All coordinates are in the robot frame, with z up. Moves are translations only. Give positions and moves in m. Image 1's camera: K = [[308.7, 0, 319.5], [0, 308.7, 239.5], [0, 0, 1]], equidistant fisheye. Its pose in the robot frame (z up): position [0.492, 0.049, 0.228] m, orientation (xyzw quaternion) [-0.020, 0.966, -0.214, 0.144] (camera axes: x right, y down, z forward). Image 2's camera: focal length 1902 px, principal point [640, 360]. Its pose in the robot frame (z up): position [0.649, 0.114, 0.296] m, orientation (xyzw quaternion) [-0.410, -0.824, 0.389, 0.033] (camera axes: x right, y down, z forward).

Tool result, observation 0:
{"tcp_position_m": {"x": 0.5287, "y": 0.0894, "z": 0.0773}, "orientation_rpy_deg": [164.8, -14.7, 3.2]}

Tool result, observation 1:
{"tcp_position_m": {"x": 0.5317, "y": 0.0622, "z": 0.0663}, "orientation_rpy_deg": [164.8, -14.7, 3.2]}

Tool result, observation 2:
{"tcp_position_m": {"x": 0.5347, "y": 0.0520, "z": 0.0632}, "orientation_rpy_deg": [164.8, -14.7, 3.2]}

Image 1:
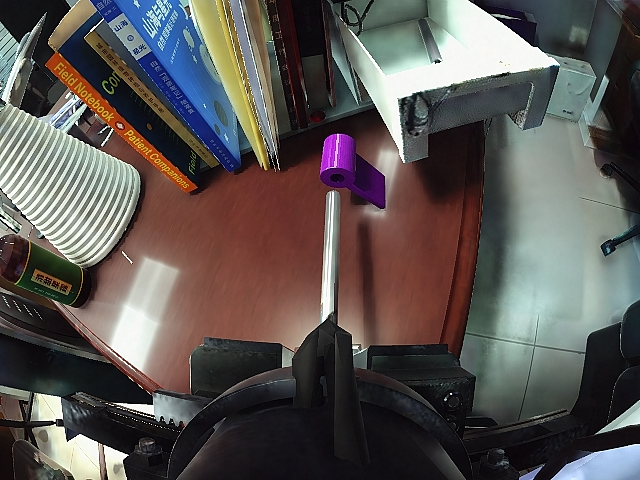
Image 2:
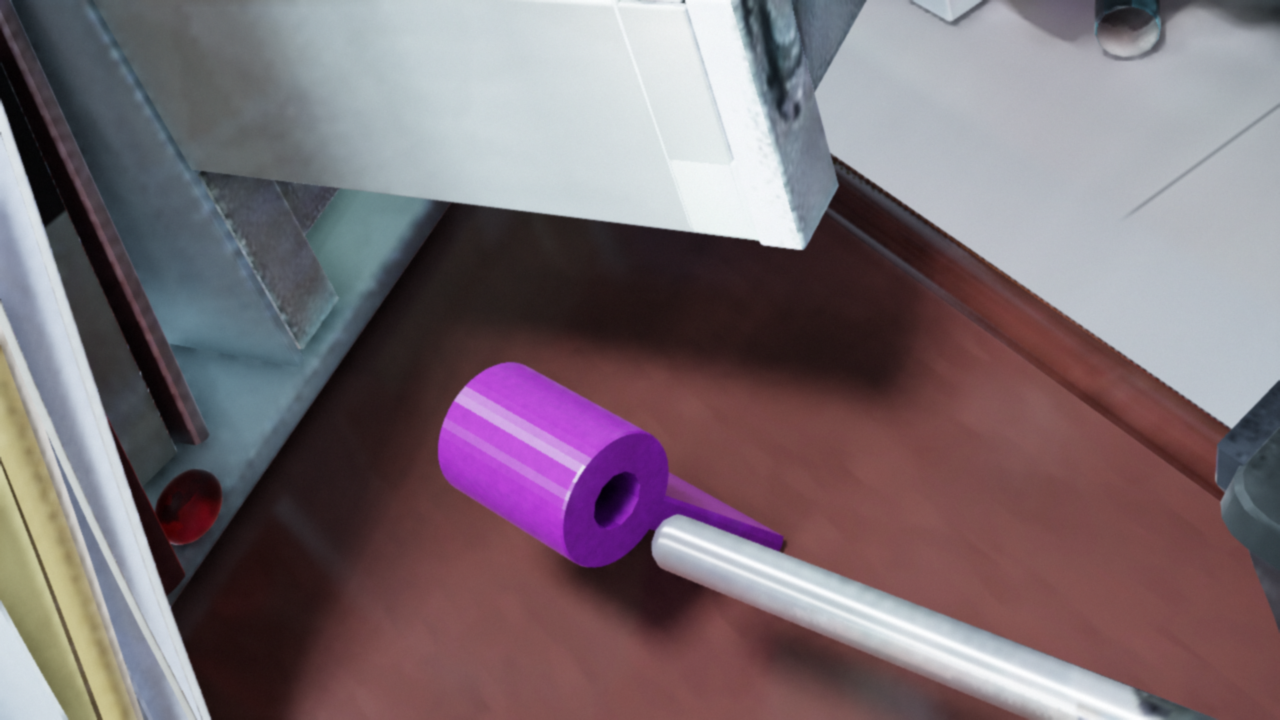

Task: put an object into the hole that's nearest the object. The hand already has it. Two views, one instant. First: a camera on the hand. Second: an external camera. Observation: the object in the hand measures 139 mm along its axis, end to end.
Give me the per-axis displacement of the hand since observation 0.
{"x": 0.0060, "y": -0.0374, "z": -0.0141}

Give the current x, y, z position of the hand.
{"x": 0.5347, "y": 0.0520, "z": 0.0632}
